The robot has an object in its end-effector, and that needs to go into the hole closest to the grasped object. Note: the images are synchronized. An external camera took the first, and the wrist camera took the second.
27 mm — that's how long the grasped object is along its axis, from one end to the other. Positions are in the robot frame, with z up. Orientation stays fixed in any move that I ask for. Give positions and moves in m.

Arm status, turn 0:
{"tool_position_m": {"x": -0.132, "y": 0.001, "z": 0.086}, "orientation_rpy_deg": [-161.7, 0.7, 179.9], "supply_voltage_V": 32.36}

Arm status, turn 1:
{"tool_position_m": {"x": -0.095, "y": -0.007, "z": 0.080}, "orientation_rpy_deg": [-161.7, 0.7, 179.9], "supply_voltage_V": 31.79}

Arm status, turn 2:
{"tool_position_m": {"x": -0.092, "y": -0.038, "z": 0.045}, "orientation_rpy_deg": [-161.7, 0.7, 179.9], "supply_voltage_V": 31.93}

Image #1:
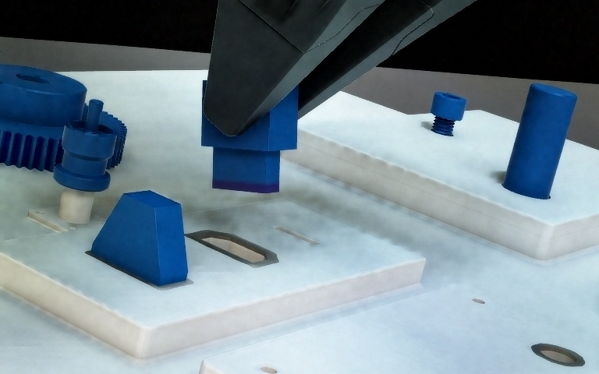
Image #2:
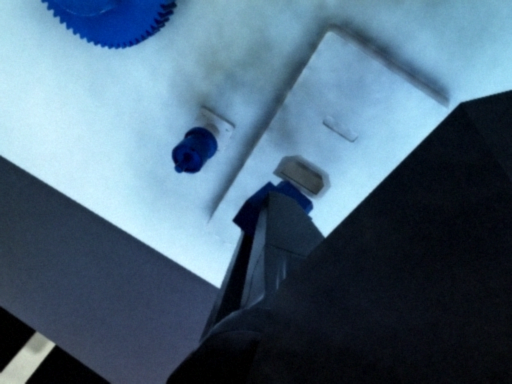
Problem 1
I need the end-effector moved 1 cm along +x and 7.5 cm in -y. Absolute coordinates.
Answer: {"x": -0.082, "y": -0.113, "z": 0.045}
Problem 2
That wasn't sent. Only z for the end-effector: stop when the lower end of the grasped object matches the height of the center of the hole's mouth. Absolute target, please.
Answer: {"x": -0.092, "y": -0.038, "z": 0.030}
